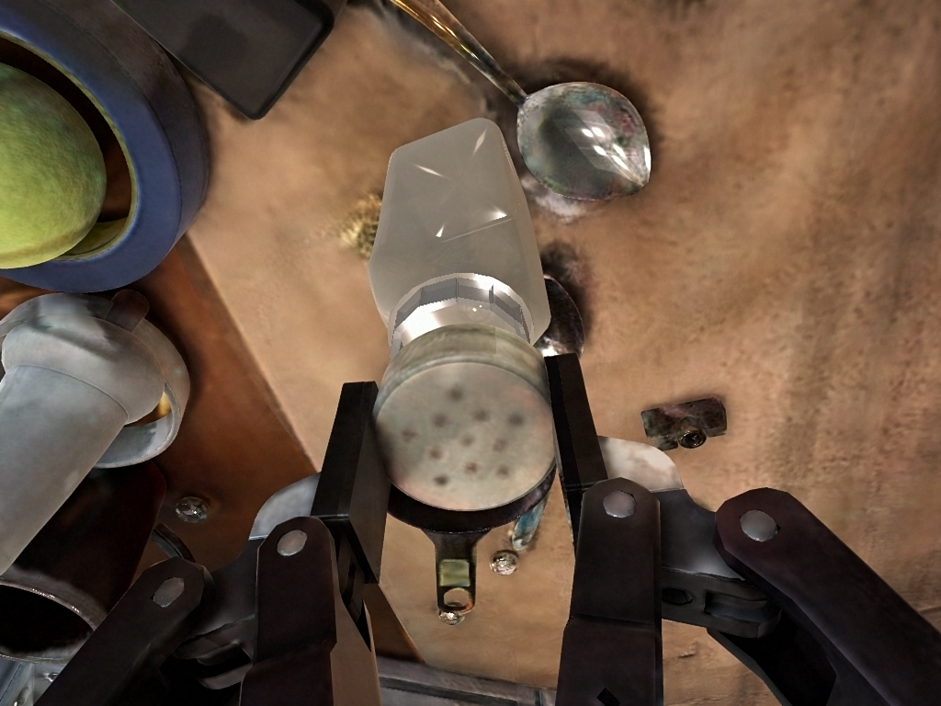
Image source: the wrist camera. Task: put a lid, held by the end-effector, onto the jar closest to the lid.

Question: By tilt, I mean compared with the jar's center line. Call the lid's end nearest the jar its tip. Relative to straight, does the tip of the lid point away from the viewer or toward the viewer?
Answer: away
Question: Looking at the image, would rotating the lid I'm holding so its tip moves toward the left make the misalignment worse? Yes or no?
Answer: No
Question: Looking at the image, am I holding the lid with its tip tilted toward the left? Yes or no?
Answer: No
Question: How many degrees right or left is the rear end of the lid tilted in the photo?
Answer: 2° left.
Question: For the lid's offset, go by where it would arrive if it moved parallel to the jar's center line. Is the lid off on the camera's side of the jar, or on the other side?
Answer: the other side
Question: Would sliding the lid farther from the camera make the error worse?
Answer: Yes
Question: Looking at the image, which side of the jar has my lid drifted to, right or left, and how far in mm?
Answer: Right, 2 mm
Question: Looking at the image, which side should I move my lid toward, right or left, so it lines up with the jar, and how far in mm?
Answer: Left, 2 mm
